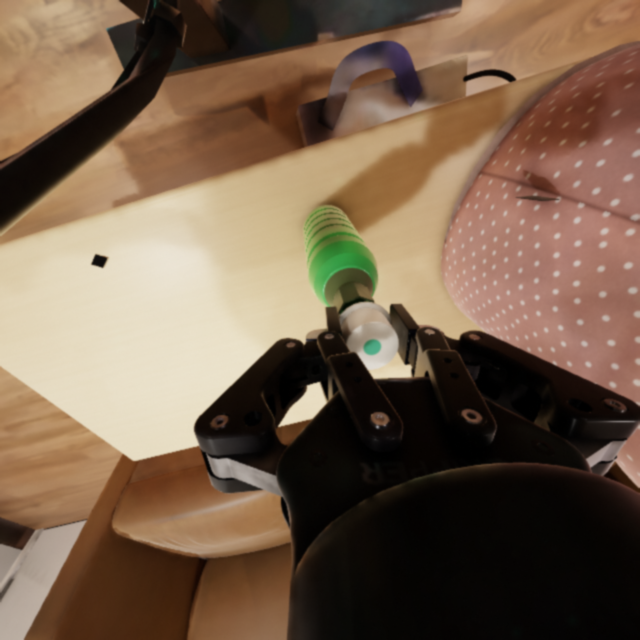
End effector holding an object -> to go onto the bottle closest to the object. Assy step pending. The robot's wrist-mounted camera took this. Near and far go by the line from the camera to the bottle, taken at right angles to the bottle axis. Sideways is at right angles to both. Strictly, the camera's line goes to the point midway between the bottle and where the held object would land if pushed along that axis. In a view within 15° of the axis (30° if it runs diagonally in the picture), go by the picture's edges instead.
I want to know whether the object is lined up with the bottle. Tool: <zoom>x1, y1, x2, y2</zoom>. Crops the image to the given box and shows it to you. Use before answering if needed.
<zoom>320, 270, 430, 380</zoom>
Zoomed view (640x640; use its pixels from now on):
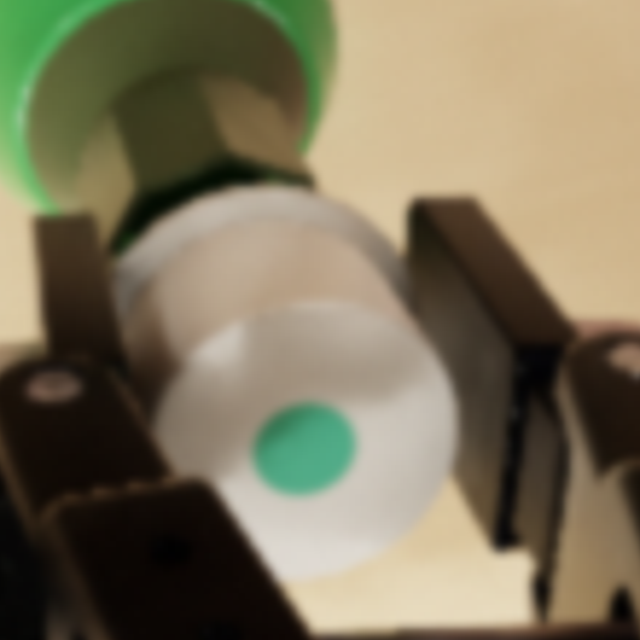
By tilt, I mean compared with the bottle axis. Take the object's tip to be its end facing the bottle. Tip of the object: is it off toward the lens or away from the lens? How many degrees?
Away from the lens, 11°
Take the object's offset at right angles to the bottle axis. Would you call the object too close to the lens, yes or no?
Yes
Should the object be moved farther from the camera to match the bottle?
Yes
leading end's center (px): [251, 340]
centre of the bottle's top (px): [217, 260]
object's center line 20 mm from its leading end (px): [297, 431]
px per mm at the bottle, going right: 8.5
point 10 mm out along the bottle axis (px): [236, 309]
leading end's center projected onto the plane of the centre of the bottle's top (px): [215, 243]
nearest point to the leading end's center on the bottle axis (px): [254, 358]
